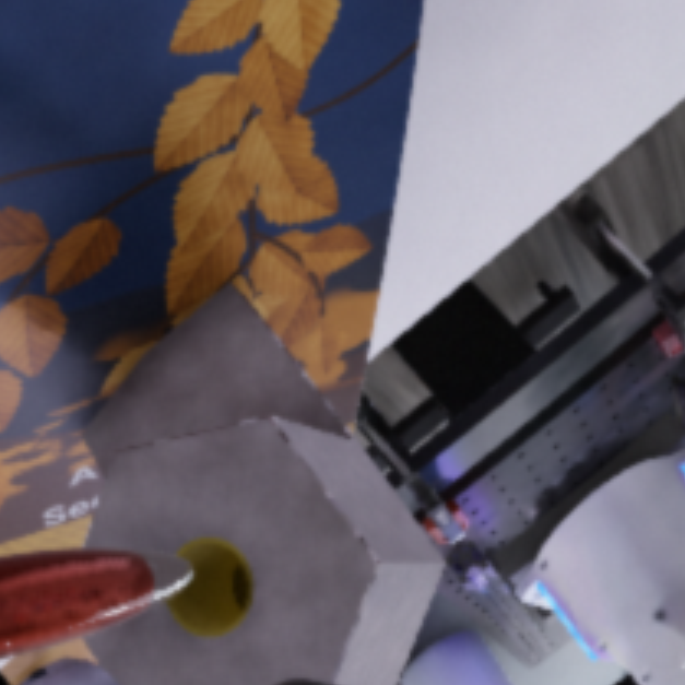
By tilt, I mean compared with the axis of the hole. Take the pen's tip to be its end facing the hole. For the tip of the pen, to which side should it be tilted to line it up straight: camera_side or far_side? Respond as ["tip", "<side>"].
["tip", "far_side"]

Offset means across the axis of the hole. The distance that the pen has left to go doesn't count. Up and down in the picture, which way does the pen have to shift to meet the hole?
Down

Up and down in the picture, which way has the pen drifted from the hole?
Up

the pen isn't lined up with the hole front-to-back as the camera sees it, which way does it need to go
back, away from the camera

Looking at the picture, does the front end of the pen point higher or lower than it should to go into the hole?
higher
